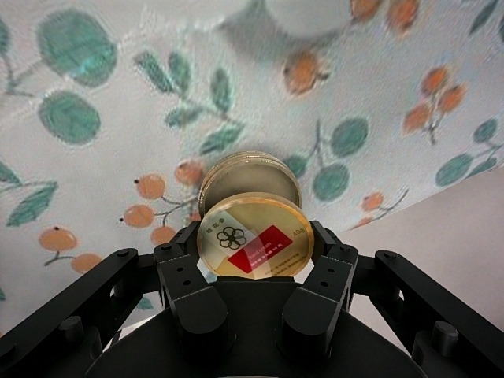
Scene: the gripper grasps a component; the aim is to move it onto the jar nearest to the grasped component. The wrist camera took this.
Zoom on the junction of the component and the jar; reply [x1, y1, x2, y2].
[160, 120, 360, 320]
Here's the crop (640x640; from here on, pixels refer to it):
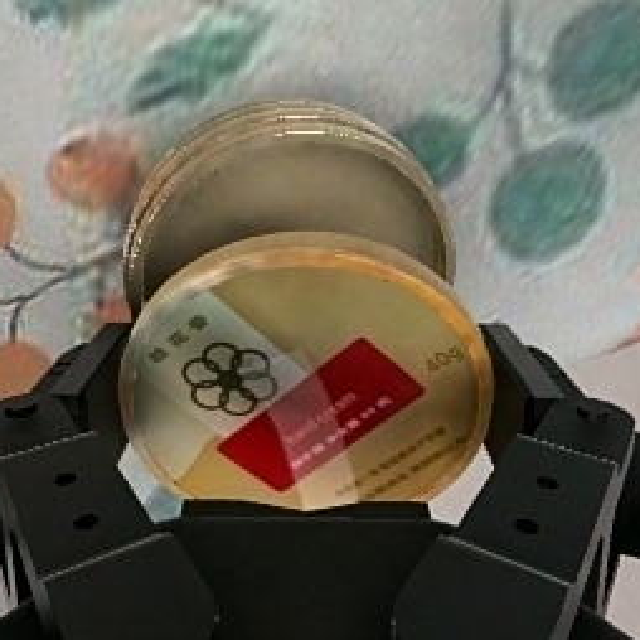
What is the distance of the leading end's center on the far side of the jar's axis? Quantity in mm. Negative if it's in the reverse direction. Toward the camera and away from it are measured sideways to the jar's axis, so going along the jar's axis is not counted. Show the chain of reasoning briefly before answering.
Leading end at [305, 388], jar at [299, 289]
Gap along the axis ≈ 13.4 mm
Pushed straight on, it lands at [293, 348]
Its miss has a component of 54.3 px further from the camera
Scale that way ≈ 3.7 px/mm
Offset = 54.3 / 3.7 = 14.7 mm
Answer: 14.7
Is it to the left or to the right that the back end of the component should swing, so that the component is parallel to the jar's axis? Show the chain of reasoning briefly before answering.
Leading end at [305, 388]
10 mm back along its center line: [305, 423]
If it were straight, that would be at [315, 421]
The difference has a component of 10.2 px to the left
At about 5.16 px/mm, that's 10.2 / 5.16 = 2.0 mm
Its back end leans asin(2.0 / 10) = 12° that way, so its leading end points to the right
Answer: Right
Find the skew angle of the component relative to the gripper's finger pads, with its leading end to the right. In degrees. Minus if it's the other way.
0
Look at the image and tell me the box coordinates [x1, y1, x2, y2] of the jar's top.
[127, 129, 455, 418]
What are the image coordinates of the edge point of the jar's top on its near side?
[250, 138]
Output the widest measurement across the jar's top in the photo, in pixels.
335
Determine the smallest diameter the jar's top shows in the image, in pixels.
279
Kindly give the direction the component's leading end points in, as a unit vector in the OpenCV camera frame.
[0.01, -0.47, 0.88]
